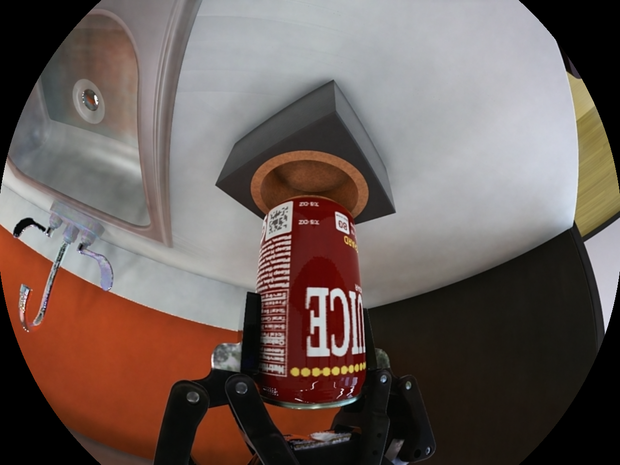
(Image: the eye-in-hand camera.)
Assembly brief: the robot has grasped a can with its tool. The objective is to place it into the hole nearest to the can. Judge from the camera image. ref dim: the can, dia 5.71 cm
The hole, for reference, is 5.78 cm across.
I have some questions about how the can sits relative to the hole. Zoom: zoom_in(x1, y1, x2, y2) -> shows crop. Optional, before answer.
zoom_in(110, 50, 440, 380)
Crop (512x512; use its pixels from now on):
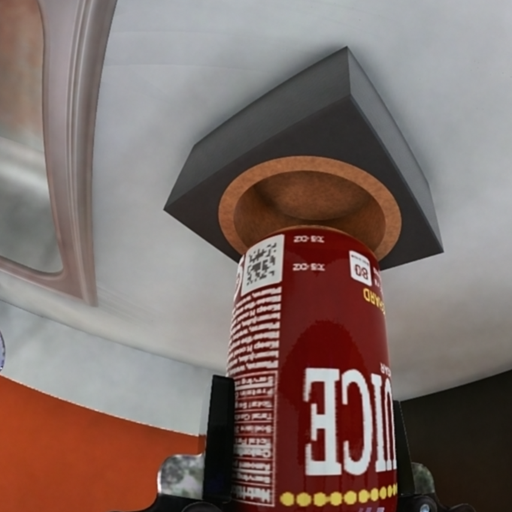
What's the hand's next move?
Swing the can's tail end 3.7 degrees to the left, pivoting on its leading end. Move the can 1.0 mm to the left and 17.3 mm toward the viewer. Then slide it straight in.
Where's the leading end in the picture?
x=308, y=261
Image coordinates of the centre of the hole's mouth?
x=308, y=229
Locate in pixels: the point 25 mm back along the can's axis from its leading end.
x=308, y=316
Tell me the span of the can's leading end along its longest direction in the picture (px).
119
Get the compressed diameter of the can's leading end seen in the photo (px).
67
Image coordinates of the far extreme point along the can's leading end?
x=306, y=290
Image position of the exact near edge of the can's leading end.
x=312, y=223
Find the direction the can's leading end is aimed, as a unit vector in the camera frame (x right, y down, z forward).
[0.00, -0.86, 0.50]
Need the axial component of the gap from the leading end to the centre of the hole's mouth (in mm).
2.7
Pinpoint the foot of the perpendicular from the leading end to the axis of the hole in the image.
x=308, y=235
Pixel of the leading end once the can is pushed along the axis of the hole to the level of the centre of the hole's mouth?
x=309, y=256
